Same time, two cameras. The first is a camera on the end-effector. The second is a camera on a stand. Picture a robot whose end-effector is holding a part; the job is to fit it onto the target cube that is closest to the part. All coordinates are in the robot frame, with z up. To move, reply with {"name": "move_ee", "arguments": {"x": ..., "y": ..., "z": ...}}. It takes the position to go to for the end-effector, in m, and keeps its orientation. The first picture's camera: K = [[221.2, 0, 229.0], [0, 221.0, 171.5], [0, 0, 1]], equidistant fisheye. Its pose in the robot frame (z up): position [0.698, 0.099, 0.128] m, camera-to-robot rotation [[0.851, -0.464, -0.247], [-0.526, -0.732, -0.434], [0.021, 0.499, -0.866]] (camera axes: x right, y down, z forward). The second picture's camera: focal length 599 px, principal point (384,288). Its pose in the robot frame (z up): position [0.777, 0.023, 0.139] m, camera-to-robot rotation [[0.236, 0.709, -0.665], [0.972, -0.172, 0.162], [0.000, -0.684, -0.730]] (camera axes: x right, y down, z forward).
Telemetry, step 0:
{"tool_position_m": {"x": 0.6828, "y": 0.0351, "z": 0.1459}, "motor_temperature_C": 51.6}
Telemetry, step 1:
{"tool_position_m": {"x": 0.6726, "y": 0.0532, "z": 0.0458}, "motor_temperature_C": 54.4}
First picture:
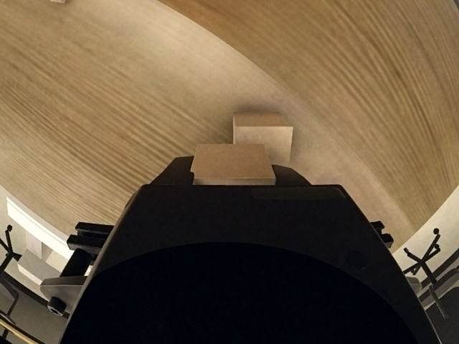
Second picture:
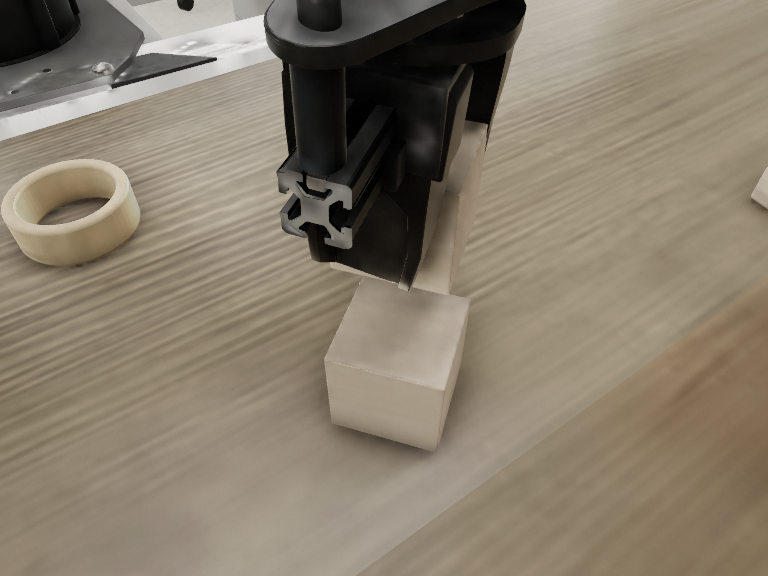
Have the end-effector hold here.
{"name": "move_ee", "arguments": {"x": 0.6726, "y": 0.0532, "z": 0.0458}}
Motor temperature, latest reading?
54.4 C
